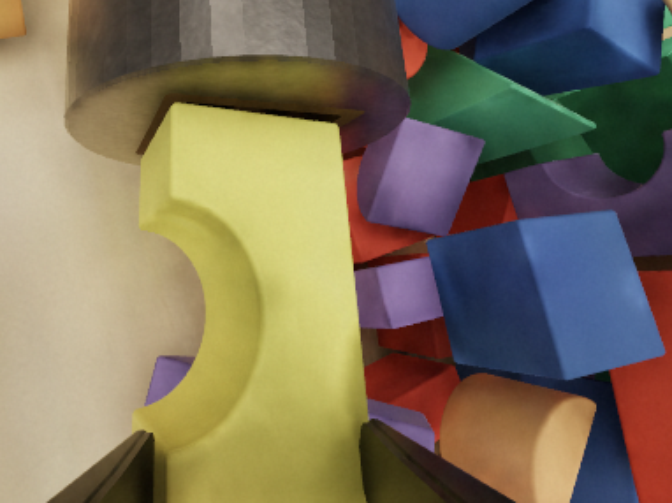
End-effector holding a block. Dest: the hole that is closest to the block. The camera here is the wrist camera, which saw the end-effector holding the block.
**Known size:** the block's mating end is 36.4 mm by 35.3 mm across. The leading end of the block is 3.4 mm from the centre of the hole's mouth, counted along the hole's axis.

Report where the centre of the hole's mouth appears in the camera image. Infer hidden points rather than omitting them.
[239, 134]
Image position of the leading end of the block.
[231, 141]
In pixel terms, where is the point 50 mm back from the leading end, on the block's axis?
[239, 376]
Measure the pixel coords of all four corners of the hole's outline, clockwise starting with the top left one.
[182, 101], [343, 115], [276, 156], [151, 151]
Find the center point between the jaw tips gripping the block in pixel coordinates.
[252, 444]
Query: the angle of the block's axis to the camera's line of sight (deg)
69.4°
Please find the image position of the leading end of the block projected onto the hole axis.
[239, 148]
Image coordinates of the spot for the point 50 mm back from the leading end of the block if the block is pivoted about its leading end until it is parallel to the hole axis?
[244, 372]
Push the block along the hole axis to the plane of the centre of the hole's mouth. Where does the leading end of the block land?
[231, 127]
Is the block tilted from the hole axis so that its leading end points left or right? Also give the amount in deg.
Right, 1.1°
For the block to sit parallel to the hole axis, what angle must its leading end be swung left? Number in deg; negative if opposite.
1.1
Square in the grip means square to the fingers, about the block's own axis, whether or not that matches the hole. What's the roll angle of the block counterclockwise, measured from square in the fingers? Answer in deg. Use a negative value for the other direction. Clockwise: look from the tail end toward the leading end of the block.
-21.9
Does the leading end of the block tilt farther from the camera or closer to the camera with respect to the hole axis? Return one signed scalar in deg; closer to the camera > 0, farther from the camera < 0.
-3.8
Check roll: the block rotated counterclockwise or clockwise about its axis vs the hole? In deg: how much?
Clockwise, 1.2°
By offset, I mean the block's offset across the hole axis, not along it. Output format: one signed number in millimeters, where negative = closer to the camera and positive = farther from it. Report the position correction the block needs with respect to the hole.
6.3
